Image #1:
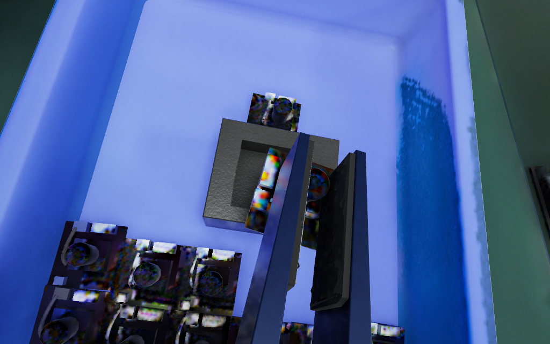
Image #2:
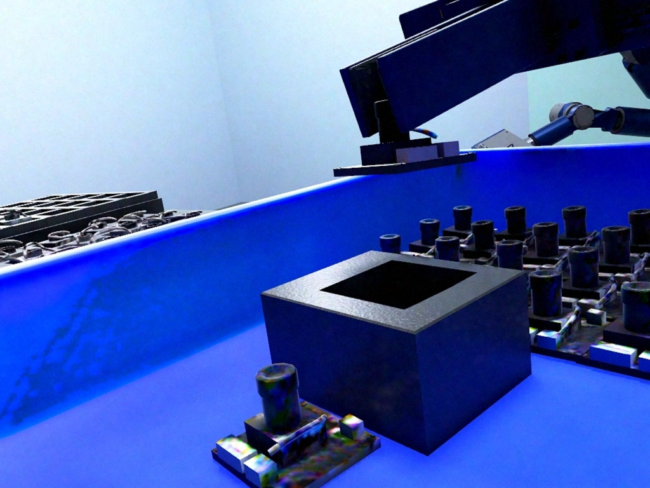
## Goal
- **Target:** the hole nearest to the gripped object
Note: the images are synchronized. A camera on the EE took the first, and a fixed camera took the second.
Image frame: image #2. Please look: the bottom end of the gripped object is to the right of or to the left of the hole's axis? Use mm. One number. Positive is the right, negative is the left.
6

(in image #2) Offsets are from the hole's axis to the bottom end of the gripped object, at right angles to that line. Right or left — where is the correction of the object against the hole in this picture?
Left

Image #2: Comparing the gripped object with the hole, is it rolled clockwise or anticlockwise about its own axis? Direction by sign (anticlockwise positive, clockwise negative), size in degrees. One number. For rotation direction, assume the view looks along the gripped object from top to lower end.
-8

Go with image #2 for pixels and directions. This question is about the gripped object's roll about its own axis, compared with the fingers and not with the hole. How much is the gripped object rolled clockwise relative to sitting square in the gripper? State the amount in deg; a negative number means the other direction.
3

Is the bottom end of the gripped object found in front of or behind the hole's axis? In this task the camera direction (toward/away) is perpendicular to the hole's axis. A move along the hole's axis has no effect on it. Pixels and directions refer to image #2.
behind

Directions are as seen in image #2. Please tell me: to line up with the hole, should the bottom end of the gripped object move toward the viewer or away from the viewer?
toward

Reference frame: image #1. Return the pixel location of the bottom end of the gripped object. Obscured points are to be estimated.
[296, 200]

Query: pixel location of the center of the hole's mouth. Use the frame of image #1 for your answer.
[270, 177]

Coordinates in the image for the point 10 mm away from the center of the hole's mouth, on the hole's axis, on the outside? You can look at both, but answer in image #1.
[272, 172]

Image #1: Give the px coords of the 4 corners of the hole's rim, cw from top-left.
[241, 139], [307, 151], [300, 217], [229, 205]

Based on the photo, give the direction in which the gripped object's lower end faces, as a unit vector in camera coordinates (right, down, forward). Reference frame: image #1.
[-0.19, 0.23, 0.95]

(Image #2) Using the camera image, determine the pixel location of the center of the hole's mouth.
[398, 281]

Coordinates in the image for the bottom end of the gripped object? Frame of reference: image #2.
[403, 169]

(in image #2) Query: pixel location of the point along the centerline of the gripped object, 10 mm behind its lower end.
[400, 142]

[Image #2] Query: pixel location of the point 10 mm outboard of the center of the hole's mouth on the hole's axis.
[395, 254]

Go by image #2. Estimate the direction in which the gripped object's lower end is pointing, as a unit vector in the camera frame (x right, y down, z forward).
[0.12, 0.98, 0.16]

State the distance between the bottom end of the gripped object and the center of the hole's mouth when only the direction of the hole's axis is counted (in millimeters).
37 mm

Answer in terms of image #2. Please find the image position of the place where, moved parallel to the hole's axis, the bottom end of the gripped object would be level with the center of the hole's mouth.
[412, 263]

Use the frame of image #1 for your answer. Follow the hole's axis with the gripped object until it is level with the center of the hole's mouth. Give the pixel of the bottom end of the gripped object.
[281, 213]
